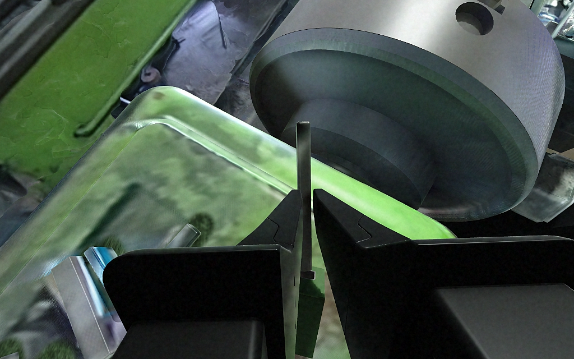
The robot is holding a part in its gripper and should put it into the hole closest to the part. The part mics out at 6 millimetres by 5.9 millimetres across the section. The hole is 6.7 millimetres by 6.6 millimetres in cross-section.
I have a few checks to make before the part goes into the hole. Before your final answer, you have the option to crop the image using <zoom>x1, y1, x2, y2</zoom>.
<zoom>250, 200, 350, 300</zoom>
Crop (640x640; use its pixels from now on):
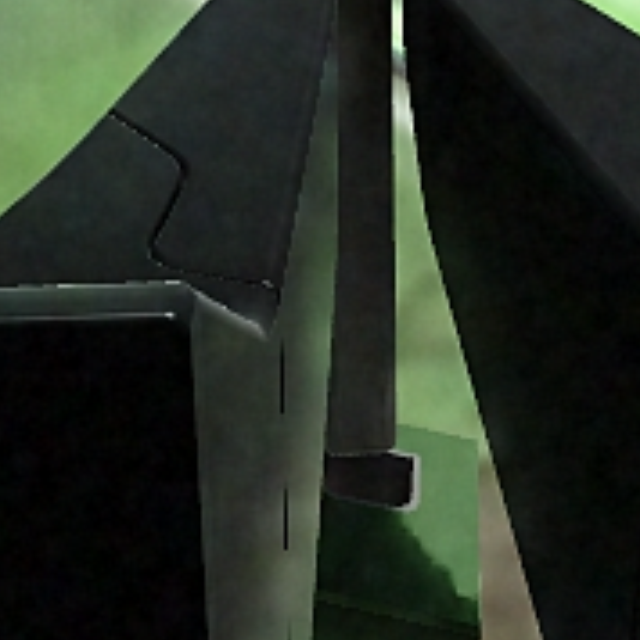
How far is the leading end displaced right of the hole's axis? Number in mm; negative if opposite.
-1
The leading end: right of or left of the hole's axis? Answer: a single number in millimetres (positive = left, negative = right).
1
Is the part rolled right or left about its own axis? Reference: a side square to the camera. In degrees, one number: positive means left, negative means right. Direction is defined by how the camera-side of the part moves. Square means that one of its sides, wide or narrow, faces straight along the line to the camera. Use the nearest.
-7.3
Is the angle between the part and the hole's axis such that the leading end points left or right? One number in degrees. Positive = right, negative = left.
9.8
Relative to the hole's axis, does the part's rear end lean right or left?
Left
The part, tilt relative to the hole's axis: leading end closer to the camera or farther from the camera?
Farther
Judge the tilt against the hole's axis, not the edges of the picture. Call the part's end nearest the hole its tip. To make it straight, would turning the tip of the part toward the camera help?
Yes
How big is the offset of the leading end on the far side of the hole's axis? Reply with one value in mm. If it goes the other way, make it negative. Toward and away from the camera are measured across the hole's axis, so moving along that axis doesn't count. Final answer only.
3
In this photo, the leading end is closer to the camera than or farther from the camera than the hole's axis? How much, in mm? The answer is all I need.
Farther, 3 mm
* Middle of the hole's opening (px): (369, 474)
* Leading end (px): (356, 438)
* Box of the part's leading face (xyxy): [315, 414, 400, 463]
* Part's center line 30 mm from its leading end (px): (350, 88)
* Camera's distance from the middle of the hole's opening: 12.6 cm
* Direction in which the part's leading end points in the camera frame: [0.03, 0.97, 0.24]
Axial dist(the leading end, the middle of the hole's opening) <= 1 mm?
Yes
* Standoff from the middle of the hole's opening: 1 mm
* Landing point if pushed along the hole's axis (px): (355, 444)
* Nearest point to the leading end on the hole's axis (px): (370, 467)
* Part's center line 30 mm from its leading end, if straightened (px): (420, 91)
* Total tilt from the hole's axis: 10.1°
